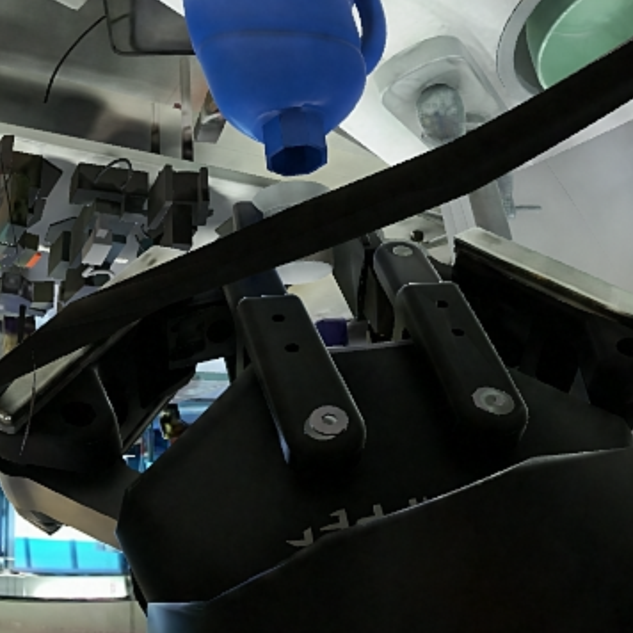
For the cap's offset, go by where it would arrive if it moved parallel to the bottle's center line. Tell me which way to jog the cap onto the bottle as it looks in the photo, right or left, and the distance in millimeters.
Right, 3 millimeters
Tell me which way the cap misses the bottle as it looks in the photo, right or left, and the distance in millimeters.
Left, 3 millimeters
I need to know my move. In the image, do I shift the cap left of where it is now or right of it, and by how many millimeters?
Right of it, 3 mm
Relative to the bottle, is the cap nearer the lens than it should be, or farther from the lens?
Farther
